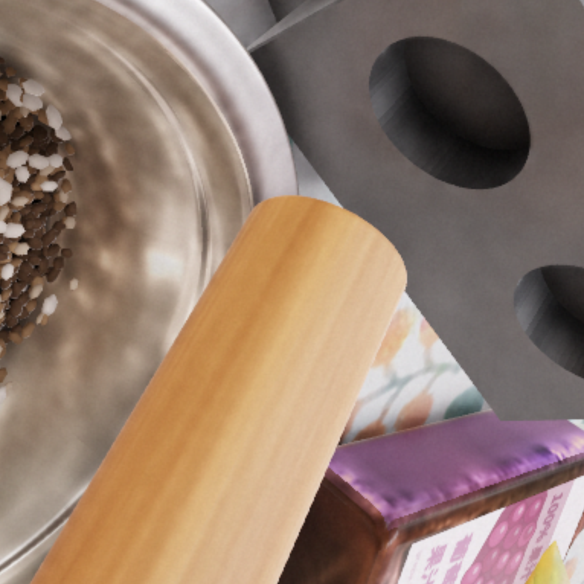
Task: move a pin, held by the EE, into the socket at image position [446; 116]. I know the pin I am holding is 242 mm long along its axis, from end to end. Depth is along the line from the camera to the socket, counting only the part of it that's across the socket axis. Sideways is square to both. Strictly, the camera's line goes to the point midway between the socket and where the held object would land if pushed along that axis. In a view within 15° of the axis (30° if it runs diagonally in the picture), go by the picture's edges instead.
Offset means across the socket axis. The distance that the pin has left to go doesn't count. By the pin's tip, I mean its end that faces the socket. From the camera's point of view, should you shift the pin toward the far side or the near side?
The near side
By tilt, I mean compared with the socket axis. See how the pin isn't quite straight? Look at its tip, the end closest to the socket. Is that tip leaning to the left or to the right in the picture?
Left
